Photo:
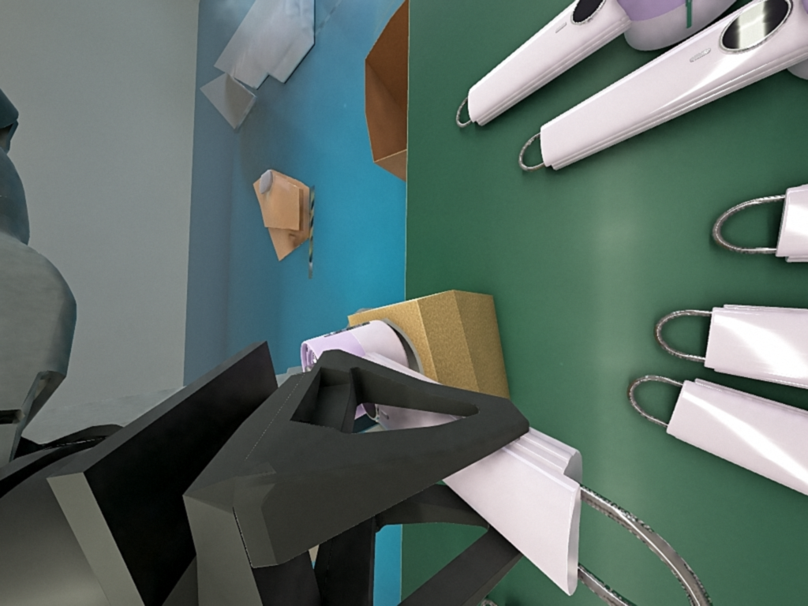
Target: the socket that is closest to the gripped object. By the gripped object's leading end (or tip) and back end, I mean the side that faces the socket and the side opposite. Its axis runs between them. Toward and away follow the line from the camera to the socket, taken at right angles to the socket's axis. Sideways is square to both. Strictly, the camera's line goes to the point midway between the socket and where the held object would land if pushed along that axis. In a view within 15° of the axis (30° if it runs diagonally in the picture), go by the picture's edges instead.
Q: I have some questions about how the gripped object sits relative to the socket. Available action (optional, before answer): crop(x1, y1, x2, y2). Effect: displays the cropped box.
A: crop(310, 250, 500, 440)
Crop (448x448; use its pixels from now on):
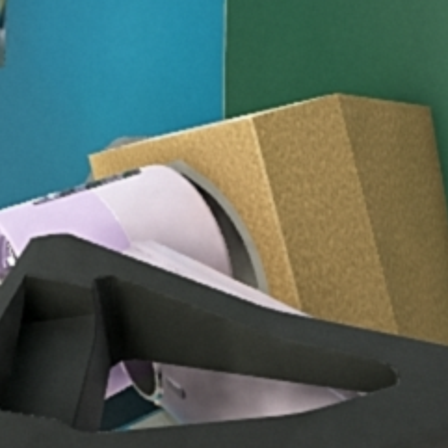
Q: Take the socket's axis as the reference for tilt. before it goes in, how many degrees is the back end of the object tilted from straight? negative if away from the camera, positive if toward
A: -2°
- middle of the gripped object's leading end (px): (179,250)
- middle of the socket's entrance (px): (193,268)
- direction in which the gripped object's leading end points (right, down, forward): [0.78, -0.22, 0.58]
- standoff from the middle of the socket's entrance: 4.4 mm
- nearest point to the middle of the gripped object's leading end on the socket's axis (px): (184,272)
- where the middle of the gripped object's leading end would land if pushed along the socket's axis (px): (189,245)
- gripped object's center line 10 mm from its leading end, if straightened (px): (155,260)
